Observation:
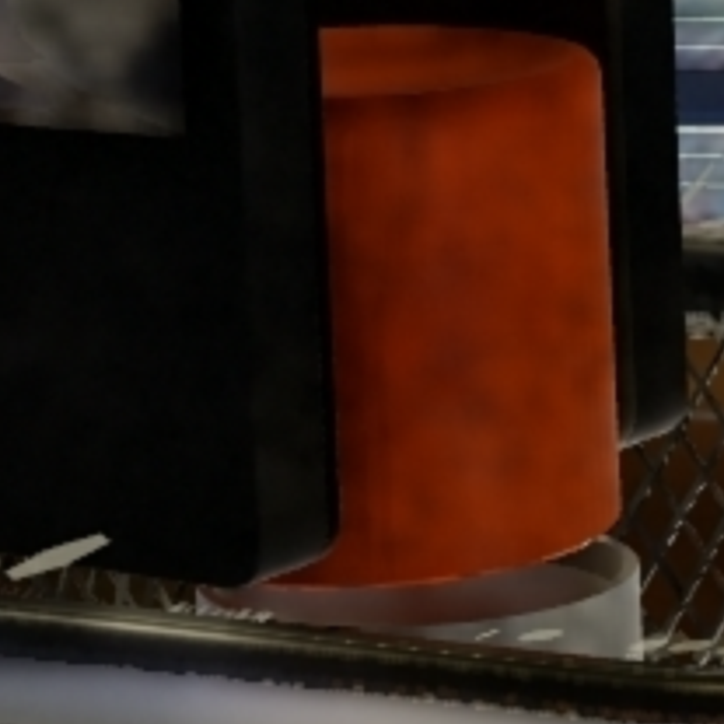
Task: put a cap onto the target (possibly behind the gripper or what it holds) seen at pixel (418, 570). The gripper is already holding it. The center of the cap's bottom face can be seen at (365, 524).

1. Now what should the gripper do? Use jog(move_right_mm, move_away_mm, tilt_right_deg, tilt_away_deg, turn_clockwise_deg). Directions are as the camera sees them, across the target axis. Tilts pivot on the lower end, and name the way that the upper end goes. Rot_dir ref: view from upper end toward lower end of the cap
jog(2.7, 1.6, 0, 1, 0)
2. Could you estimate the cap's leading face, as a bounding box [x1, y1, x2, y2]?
[107, 464, 619, 591]
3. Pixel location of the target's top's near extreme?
(421, 626)
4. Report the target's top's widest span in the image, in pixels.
443
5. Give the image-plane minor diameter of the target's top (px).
107
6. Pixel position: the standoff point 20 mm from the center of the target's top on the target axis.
(402, 206)
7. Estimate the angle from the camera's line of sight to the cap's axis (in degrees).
76
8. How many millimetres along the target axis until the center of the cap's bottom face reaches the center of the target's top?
3.1 mm
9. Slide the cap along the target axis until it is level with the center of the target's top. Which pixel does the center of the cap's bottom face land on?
(367, 579)
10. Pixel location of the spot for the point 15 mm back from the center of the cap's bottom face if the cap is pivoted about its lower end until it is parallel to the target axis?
(352, 249)
